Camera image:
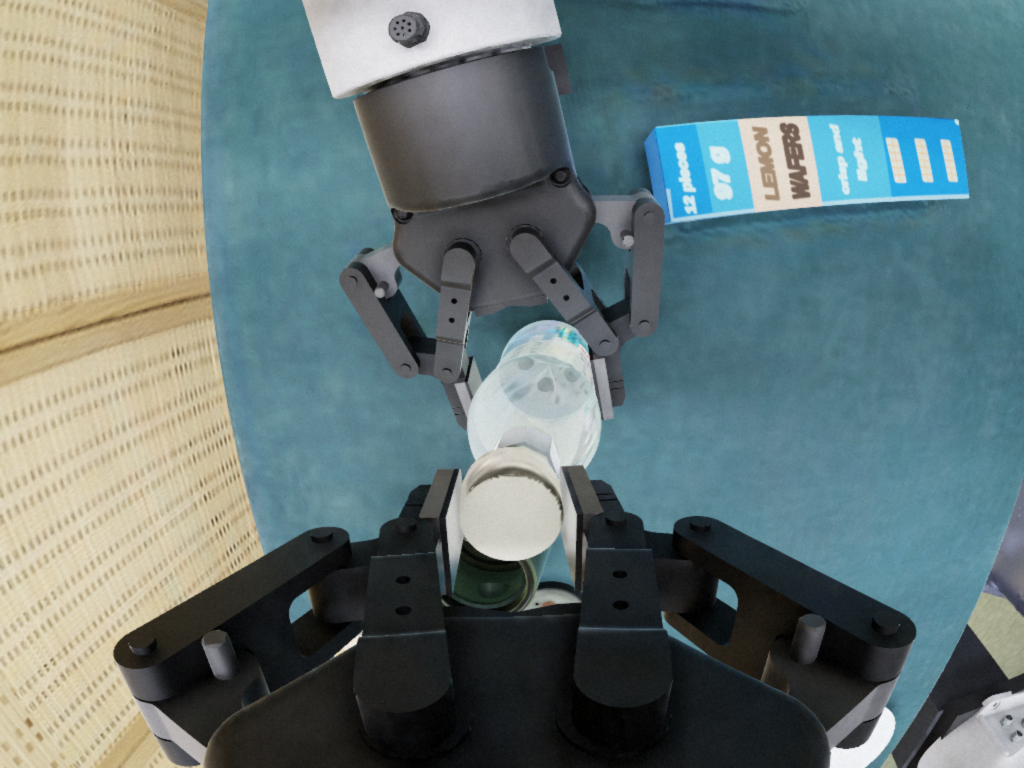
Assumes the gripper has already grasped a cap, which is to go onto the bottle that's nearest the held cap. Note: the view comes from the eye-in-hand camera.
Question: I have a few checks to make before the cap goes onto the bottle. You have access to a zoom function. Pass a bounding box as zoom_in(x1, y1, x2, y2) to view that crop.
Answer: zoom_in(450, 370, 630, 550)
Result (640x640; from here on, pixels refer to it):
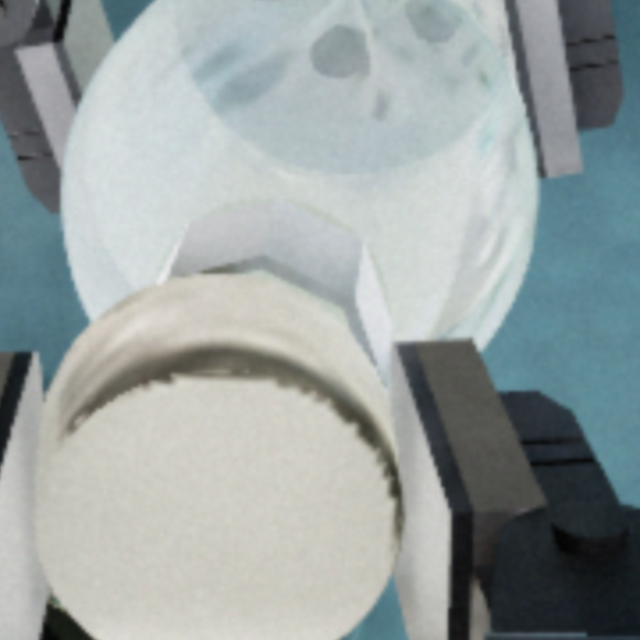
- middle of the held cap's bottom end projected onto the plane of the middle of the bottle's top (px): [237, 349]
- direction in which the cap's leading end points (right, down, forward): [-0.02, -0.27, 0.96]
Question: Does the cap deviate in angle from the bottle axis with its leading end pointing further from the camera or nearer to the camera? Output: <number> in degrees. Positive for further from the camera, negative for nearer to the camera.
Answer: 3
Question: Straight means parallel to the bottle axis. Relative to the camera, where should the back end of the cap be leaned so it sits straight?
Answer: Away from the camera
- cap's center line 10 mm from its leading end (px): [217, 480]
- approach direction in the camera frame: [0.13, -0.28, 0.95]
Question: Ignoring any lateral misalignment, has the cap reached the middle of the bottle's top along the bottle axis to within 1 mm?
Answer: no
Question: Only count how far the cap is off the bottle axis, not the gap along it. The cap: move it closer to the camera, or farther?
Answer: Farther
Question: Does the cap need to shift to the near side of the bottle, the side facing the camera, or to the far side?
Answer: far
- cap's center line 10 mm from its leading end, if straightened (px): [200, 480]
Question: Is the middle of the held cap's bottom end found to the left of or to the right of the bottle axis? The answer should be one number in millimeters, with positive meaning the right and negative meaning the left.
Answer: -2.2
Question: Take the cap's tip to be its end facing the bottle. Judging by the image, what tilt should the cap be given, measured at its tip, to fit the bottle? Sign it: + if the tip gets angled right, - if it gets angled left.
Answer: 8°
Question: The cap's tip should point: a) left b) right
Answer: b
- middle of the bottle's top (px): [253, 375]
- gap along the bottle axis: 15.8 mm
